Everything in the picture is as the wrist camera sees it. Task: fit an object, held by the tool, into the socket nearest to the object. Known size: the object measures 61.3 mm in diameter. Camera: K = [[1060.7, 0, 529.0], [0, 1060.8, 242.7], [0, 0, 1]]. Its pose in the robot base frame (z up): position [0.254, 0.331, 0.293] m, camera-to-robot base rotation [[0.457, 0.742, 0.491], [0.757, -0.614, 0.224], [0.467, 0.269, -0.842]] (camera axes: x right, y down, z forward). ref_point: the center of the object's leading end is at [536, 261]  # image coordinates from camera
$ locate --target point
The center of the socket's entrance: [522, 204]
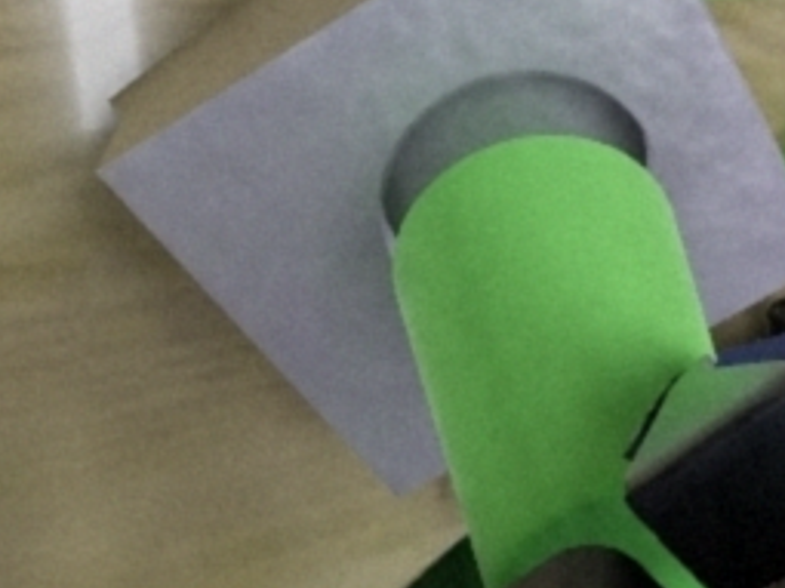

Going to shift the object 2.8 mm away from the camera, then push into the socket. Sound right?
Not yet. That move goes the wrong way. Swing the object's rear end 5° toward the camera, pivoting on its leading end. Shift the object 2.8 mm toward the camera. Then push it straight in.
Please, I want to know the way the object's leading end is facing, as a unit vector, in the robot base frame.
[-0.09, 0.40, -0.91]
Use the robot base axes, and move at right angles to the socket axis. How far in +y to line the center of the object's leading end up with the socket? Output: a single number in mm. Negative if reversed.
+0.8
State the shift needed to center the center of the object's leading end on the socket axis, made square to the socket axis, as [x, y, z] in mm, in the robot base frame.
[-2.7, 0.8, 0.3]
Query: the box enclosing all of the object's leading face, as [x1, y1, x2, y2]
[393, 135, 676, 371]
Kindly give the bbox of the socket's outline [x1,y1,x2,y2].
[379, 70, 660, 322]
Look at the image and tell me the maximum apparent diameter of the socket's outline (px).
283 px
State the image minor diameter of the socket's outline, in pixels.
249 px
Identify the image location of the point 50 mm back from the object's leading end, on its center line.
[586, 424]
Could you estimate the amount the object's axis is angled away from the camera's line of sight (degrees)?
37°
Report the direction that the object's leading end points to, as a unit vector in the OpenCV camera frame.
[-0.17, -0.56, 0.81]
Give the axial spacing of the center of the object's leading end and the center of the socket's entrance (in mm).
21.2 mm
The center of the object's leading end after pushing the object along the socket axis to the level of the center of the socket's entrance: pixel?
[524, 215]
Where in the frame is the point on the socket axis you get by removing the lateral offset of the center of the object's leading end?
[534, 250]
